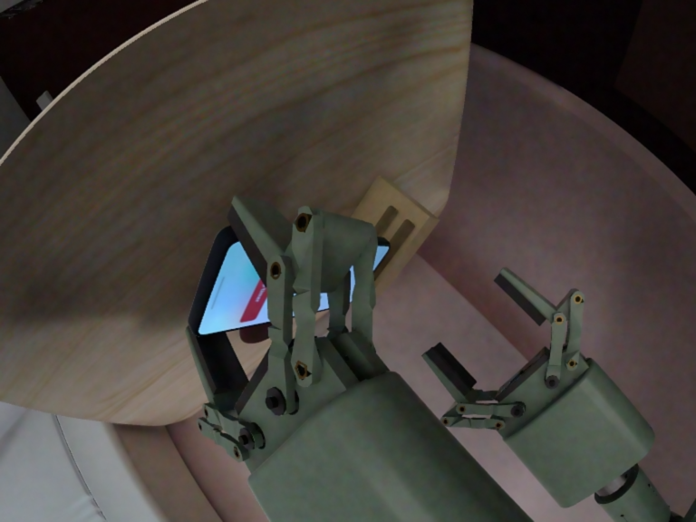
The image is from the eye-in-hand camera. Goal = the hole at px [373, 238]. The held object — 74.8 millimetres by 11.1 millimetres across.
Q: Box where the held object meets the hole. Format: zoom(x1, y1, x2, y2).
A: zoom(120, 50, 500, 430)
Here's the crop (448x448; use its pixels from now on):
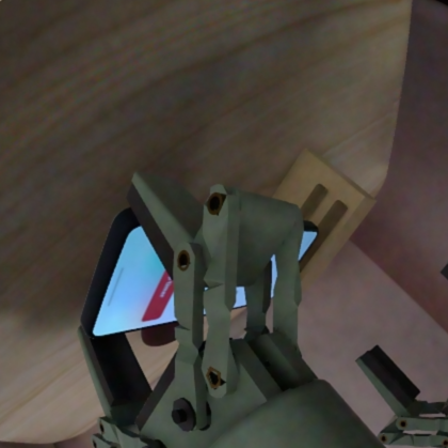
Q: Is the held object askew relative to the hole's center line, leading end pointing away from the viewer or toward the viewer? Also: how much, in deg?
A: 2° away
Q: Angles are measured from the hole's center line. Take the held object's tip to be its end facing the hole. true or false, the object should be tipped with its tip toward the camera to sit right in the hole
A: true
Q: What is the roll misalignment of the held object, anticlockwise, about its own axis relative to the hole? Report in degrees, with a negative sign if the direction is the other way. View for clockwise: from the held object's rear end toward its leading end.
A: 1
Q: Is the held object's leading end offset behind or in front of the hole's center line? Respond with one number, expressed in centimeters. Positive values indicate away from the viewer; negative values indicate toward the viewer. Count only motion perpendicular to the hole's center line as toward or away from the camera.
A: -1.31
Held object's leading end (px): (292, 262)
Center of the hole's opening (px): (298, 222)
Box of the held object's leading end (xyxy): [266, 224, 320, 297]
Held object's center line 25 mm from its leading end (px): (274, 264)
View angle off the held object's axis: 31°
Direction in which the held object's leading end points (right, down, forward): [0.57, -0.02, 0.82]
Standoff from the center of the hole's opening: 3.07 cm
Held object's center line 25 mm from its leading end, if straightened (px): (273, 263)
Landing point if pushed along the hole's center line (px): (311, 260)
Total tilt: 2°
